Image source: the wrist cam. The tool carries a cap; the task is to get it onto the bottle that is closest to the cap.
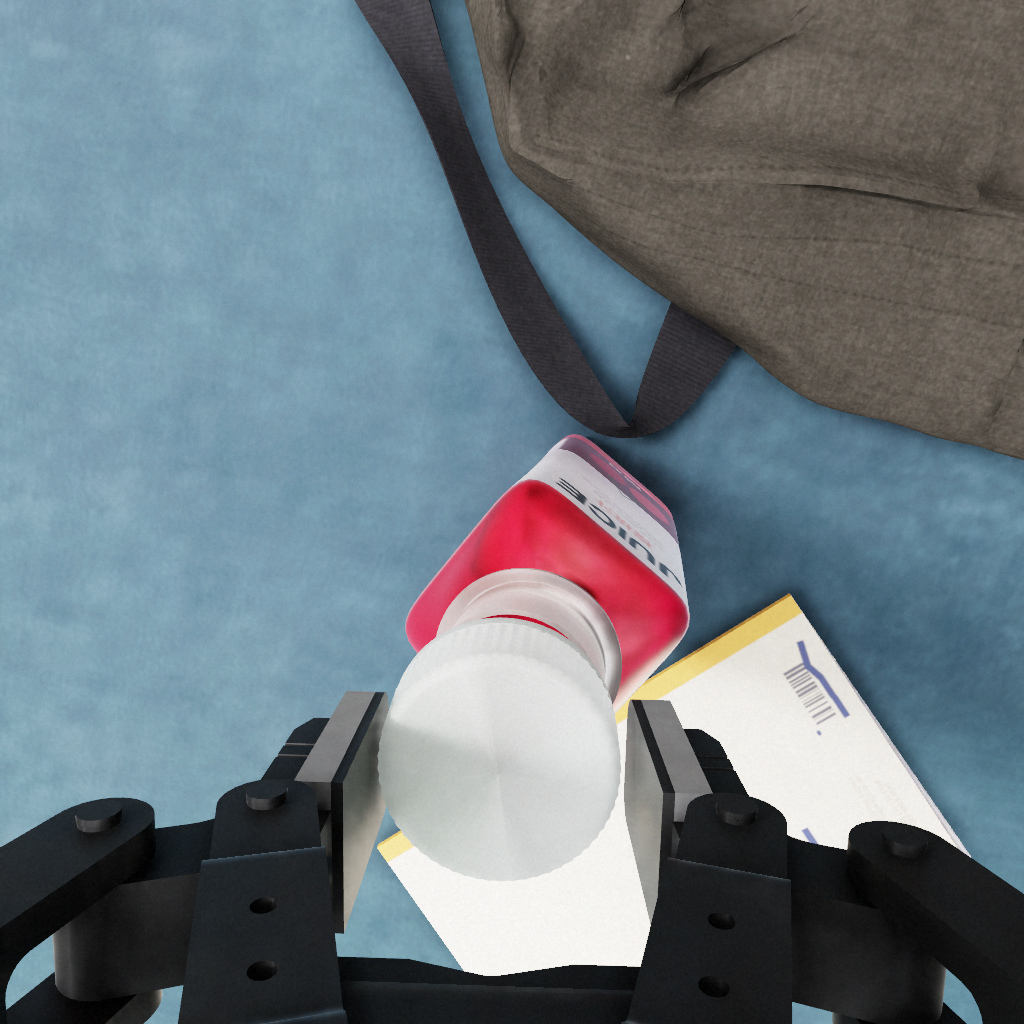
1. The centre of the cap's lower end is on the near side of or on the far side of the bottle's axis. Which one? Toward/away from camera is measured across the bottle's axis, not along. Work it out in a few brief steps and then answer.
Leading end at (503, 724), bottle at (512, 695)
Gap along the axis ≈ 9.7 mm
Pushed straight on, it lands at (511, 704)
Its miss has a component of 8.6 px to the far side
Scale that way ≈ 4.84 px/mm
Offset = 8.6 / 4.84 = 1.8 mm
So: far side
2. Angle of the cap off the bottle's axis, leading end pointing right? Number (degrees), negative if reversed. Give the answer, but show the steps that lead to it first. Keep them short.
Leading end at (503, 724)
10 mm back along its center line: (501, 749)
If it were straight, that would be at (494, 748)
The difference has a component of 7.1 px right
At about 5.85 px/mm, that's 7.1 / 5.85 = 1.2 mm
Its tail end leans asin(1.2 / 10) = 7° that way, so its leading end points left
So: -7
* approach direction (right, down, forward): [0.15, -0.17, 0.97]
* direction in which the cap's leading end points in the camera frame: [0.02, -0.19, 0.98]
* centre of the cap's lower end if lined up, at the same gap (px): (504, 715)
